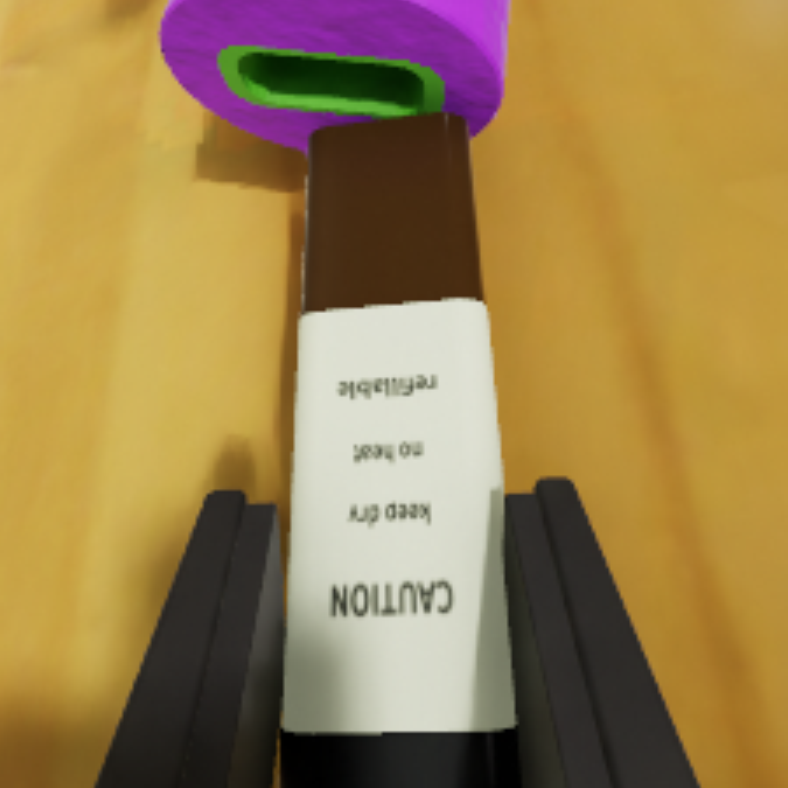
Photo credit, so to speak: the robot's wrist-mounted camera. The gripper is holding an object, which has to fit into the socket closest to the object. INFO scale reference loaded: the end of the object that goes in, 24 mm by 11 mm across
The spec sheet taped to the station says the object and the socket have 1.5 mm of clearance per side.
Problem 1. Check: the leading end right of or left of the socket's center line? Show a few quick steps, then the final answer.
Leading end at (389, 137), socket at (332, 85)
Gap along the axis ≈ 3.7 mm
Pushed straight in, it lands at (392, 116)
Its miss has a component of 64.7 px right
Scale that way ≈ 6.76 px/mm
Offset = 64.7 / 6.76 = 9.6 mm
So: Right

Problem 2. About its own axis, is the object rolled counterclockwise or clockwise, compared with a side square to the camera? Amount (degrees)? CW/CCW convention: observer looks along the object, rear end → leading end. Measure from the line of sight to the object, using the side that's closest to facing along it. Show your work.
Across its leading end, its midline runs from (312, 146) to (468, 127)
Square to the camera, that would run from (309, 139) to (469, 135)
So it's rolled about 11° counterclockwise
So: Counterclockwise, 11°

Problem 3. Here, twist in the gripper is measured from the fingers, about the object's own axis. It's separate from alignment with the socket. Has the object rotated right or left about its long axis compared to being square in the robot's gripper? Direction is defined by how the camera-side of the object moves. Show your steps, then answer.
Across its leading end, its midline runs from (312, 146) to (468, 127)
Square in the fingers, that would run from (309, 138) to (468, 135)
So it's rolled about 12° left
So: Left

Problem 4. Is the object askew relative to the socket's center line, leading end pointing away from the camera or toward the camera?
Away

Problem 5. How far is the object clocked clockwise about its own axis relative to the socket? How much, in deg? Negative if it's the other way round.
-10

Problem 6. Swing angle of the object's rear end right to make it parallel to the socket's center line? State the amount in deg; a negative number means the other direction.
-9

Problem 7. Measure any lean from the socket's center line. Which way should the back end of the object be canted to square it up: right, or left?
It should be canted left.

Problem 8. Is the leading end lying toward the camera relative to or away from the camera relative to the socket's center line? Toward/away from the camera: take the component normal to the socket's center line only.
Away

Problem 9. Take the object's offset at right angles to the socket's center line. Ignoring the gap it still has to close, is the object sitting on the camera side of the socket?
No
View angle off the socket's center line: 60°
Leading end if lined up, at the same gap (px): (327, 107)
